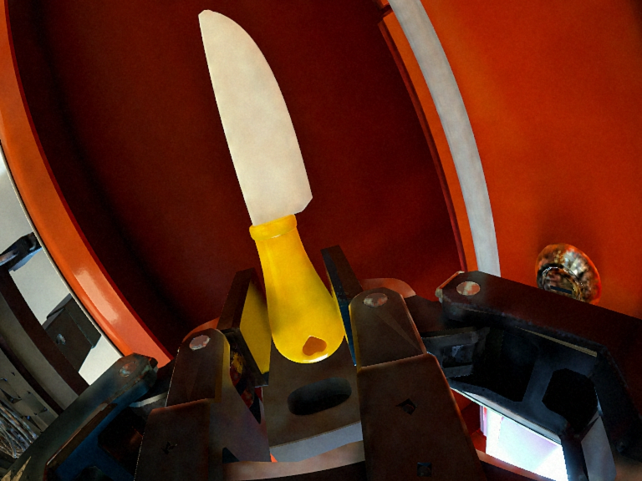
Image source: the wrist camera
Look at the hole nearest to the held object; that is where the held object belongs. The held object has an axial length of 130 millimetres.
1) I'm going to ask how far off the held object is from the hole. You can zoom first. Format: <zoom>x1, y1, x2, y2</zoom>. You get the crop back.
<zoom>110, 101, 490, 481</zoom>
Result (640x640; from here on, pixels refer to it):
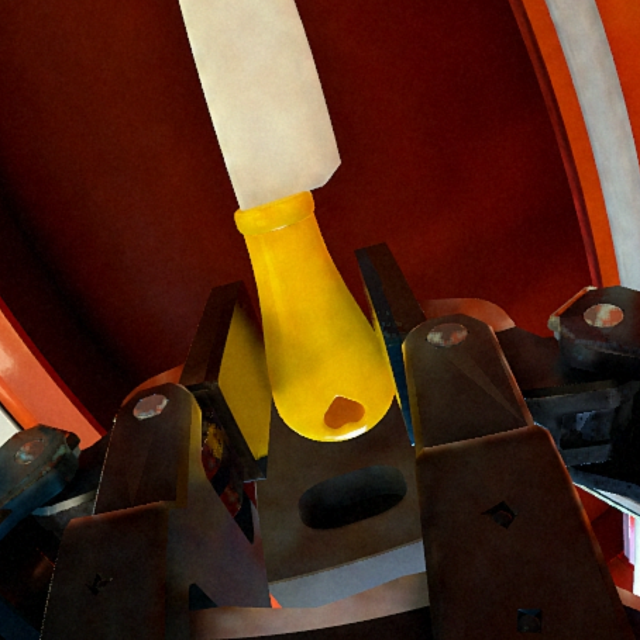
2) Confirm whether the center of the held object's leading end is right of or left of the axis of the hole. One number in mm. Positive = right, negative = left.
+5.1
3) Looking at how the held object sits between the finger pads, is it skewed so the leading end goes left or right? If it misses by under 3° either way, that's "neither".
neither
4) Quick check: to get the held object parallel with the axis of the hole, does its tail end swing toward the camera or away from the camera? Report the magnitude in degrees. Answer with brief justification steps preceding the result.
If it were straight, the held object would be seen about 49° from end-on
It's seen about 51° from end-on
Its tail end leans 51 - 49 = 2° away from the camera, so its leading end points toward the camera
Answer: Toward, 2°
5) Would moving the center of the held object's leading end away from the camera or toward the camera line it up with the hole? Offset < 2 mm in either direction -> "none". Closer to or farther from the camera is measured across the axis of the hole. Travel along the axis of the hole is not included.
Toward
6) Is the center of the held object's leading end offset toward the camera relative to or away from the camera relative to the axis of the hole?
Away
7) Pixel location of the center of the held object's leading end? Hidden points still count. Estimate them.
x=348, y=429
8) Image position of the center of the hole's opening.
x=351, y=496
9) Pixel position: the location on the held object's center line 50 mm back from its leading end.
x=282, y=228
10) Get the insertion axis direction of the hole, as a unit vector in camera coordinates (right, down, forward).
[0.24, 0.91, 0.33]
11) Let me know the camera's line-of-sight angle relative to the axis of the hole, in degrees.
41°
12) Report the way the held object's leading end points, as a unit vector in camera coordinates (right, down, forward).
[0.25, 0.92, 0.30]
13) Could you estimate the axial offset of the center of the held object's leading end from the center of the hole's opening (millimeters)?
17.7 mm
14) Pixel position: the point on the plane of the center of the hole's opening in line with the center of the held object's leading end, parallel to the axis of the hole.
x=366, y=477
